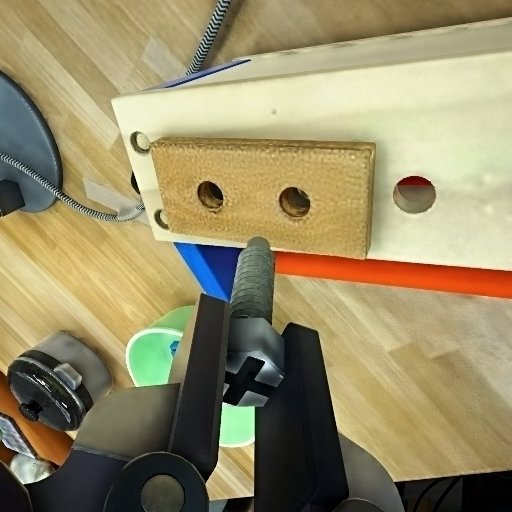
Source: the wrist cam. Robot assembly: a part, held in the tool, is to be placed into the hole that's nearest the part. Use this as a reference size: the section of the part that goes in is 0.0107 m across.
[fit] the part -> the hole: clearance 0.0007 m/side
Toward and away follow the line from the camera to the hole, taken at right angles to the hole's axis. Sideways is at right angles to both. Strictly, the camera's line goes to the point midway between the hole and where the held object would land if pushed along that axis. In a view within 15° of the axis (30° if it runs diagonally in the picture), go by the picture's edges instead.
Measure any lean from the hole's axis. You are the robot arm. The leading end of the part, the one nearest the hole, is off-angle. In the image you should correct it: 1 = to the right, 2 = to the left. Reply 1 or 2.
1
